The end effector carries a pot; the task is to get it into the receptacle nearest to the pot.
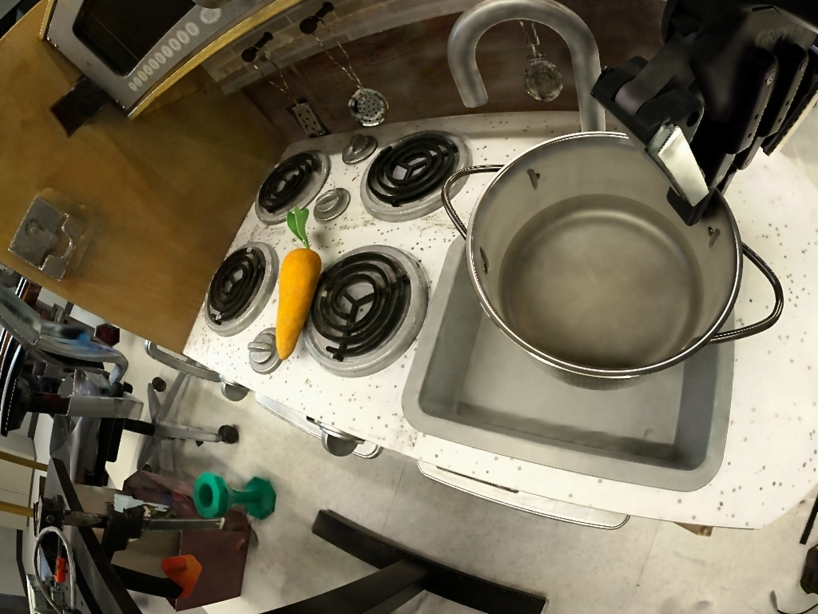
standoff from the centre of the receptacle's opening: 7.01 cm
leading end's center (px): (600, 290)
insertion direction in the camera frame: [0.40, 0.40, 0.82]
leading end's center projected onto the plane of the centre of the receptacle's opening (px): (594, 332)
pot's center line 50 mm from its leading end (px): (604, 242)
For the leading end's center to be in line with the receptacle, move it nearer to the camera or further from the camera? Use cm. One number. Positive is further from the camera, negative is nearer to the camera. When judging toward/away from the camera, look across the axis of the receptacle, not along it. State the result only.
-0.79
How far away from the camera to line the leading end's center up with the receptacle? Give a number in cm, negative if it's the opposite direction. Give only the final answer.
-0.79
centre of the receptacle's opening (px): (578, 341)
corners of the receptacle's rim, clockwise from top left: (465, 239), (718, 267), (704, 473), (413, 410)
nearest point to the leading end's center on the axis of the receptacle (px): (580, 301)
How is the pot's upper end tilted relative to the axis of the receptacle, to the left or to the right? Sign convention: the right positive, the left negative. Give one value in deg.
-1
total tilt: 1°
